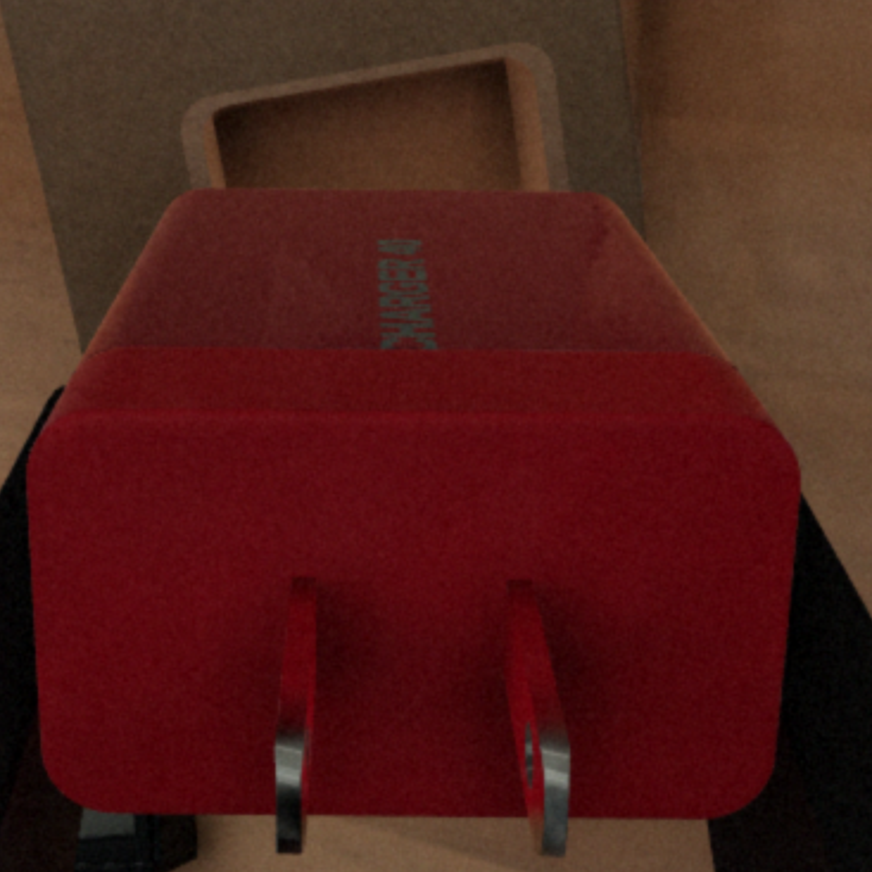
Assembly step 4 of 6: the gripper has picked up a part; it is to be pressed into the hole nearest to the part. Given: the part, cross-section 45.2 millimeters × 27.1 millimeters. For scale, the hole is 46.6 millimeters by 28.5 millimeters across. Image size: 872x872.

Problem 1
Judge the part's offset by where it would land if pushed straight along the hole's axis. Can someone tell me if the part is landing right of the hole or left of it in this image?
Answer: It's landing left of it.
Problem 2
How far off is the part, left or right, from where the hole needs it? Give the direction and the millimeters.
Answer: 4 mm left
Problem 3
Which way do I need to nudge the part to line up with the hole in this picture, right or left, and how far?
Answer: Right, 4 mm
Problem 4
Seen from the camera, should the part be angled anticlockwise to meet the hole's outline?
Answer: Yes
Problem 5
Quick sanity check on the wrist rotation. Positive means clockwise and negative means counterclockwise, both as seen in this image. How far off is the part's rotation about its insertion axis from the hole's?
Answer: 10°
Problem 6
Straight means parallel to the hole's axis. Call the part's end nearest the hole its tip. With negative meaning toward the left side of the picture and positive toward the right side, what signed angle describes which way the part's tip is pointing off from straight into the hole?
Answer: +4°
